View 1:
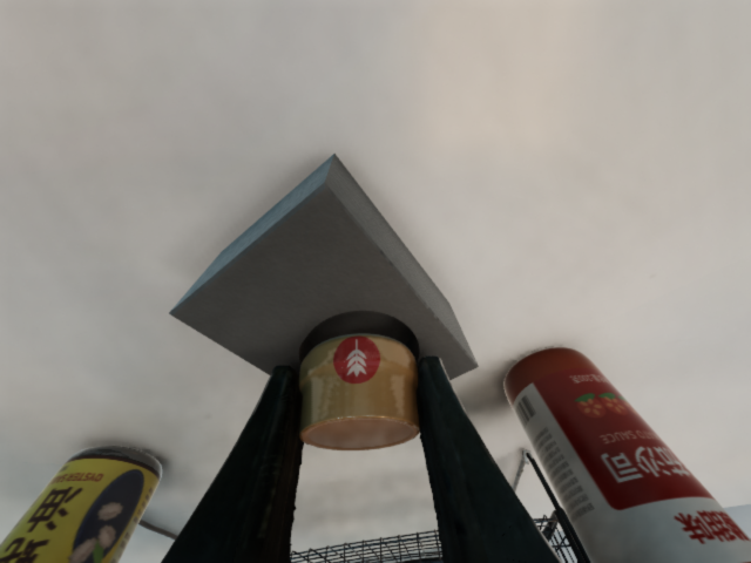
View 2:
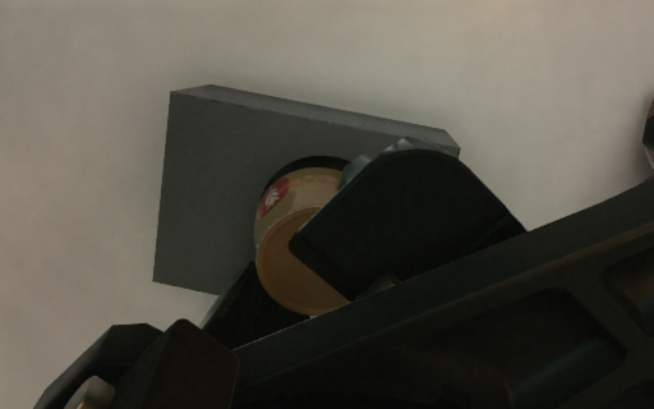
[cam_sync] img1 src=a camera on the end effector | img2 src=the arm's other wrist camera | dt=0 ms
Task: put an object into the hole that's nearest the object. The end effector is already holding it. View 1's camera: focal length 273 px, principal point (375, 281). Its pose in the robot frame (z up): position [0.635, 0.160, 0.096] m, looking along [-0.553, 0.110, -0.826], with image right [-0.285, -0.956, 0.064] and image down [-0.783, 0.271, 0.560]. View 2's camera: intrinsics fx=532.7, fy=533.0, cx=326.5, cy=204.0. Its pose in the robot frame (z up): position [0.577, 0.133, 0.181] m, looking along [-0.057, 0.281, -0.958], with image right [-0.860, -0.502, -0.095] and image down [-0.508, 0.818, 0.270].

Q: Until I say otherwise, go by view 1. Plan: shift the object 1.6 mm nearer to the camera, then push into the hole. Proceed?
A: Not yet. That move goes the wrong way. Tilt the object's back end 12° nearer to the camera, pivoting on its leading end. Move the object 1.6 mm further from the camera. Then slide it straight in.
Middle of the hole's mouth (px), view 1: (360, 357)
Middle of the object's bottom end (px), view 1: (359, 363)
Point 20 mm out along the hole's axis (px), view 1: (361, 414)
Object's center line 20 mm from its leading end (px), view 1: (360, 431)
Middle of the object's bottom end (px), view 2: (318, 224)
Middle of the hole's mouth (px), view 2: (324, 223)
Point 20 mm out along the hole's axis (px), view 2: (316, 247)
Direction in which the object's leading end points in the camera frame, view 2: [-0.04, -0.43, 0.90]
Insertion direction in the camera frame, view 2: [0.10, -0.27, 0.96]
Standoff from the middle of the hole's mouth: 3.8 mm
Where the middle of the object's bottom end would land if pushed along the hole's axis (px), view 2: (319, 220)
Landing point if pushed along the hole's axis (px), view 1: (359, 353)
